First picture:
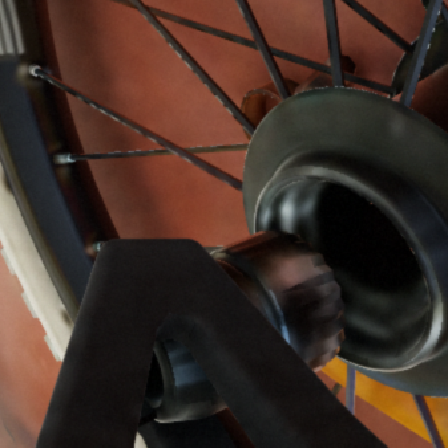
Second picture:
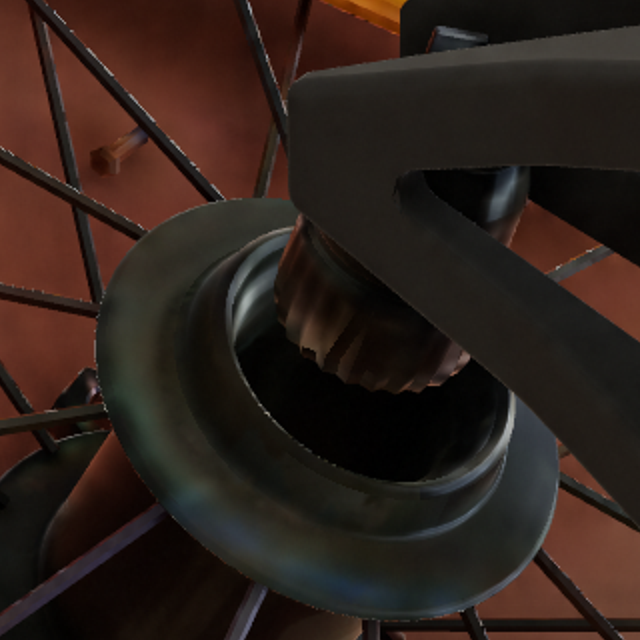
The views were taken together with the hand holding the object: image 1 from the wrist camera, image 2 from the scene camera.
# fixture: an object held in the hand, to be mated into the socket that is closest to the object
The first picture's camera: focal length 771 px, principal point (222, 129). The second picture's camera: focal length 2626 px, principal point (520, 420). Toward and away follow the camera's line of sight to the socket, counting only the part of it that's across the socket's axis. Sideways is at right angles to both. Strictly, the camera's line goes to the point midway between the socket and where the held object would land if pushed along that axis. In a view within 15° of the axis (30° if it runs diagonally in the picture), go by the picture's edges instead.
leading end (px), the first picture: (301, 293)
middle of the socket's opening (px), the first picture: (336, 273)
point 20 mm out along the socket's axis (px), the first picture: (256, 337)
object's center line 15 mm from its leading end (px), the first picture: (229, 325)
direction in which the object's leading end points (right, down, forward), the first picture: [0.80, -0.21, 0.56]
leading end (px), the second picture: (369, 327)
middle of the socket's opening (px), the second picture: (369, 354)
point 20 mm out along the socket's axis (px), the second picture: (447, 251)
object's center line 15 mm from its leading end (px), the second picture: (408, 229)
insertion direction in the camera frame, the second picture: [-0.46, 0.55, 0.69]
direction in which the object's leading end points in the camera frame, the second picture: [-0.32, 0.69, 0.65]
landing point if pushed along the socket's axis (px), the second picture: (346, 358)
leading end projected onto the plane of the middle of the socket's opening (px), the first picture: (323, 276)

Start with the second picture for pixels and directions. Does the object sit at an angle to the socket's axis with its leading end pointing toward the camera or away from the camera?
toward

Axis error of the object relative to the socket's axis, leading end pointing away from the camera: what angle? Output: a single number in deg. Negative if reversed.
-3.7

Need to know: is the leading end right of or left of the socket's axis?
left

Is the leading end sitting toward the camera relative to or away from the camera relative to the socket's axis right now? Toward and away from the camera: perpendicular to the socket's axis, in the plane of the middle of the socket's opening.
toward
